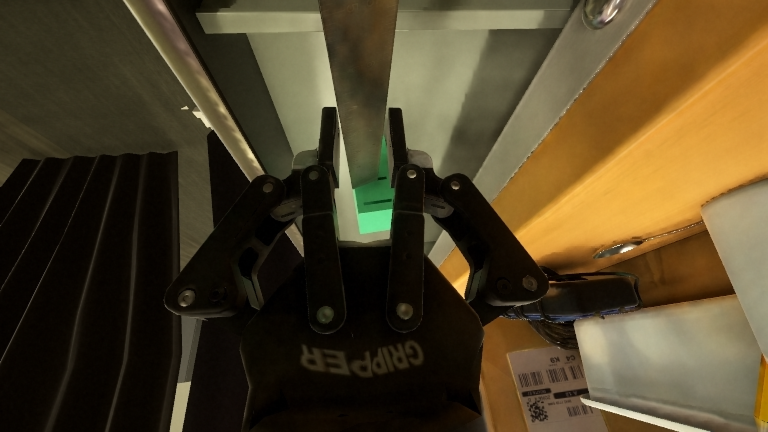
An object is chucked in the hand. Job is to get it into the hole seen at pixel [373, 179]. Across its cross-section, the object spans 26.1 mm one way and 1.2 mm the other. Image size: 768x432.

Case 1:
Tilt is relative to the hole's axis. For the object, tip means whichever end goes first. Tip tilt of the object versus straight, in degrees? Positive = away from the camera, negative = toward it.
+16°
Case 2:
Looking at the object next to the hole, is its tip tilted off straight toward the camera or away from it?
Its tip is tilted off away from the camera.
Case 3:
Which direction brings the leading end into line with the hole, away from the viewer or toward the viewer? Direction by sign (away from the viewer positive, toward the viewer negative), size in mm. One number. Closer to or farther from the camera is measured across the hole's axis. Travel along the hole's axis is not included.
13.2
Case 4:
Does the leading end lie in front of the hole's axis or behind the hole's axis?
in front
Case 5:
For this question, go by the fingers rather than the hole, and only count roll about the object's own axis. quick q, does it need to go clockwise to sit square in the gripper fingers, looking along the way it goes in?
yes
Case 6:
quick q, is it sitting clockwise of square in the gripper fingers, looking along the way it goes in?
no
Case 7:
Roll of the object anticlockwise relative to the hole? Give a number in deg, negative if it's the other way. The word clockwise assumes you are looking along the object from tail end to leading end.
13
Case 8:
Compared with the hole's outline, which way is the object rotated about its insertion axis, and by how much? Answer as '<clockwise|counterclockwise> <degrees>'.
counterclockwise 13
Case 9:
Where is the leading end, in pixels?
[365, 184]
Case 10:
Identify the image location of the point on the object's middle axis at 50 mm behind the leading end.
[364, 164]
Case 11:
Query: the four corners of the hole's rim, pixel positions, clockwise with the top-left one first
[359, 180], [386, 176], [387, 179], [359, 182]
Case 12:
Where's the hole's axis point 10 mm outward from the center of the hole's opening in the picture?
[373, 173]
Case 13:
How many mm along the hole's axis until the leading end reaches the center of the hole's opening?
11.1 mm
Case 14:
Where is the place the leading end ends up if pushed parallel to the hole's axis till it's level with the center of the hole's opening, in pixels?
[365, 190]
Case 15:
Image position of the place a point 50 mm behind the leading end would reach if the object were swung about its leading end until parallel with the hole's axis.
[364, 149]
